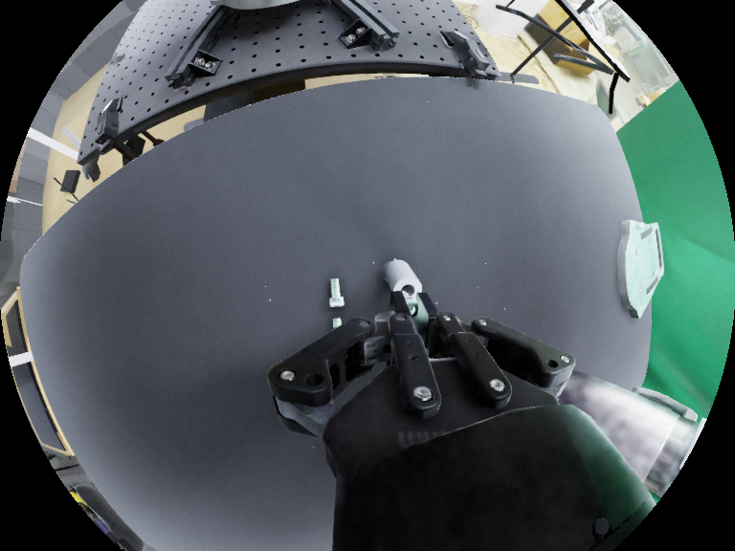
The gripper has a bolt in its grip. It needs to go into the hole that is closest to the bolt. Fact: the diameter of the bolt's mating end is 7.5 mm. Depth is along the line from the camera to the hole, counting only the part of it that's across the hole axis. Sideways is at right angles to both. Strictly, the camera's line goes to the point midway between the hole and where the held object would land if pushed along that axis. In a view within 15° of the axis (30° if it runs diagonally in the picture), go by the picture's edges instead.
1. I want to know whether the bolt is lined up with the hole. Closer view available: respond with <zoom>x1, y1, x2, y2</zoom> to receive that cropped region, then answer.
<zoom>330, 240, 430, 340</zoom>
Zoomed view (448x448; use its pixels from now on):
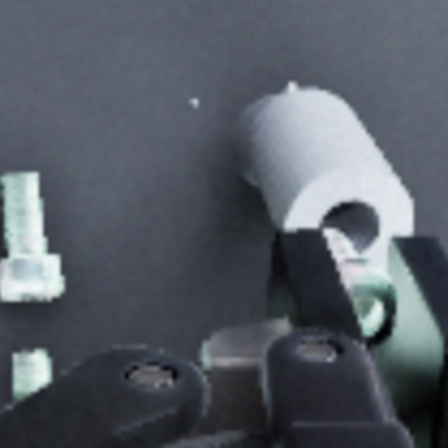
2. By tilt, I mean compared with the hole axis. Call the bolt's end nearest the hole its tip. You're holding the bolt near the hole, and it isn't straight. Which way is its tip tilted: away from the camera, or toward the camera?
away
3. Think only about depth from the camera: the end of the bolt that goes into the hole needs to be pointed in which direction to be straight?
Toward the camera
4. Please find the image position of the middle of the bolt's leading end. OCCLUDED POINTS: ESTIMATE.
x=326, y=250
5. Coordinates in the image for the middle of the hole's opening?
x=349, y=228
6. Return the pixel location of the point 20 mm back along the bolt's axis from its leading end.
x=355, y=305
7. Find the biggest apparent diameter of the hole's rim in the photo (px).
65 px
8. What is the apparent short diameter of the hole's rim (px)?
55 px
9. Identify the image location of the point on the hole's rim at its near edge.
x=337, y=203
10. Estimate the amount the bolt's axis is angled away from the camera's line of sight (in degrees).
27 degrees
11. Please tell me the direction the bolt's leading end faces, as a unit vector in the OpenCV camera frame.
[-0.08, -0.32, 0.94]
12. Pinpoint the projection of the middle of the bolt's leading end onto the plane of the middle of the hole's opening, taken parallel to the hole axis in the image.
x=322, y=240
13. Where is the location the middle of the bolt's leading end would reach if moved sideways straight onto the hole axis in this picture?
x=354, y=238
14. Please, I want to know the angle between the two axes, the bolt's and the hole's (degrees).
5 degrees
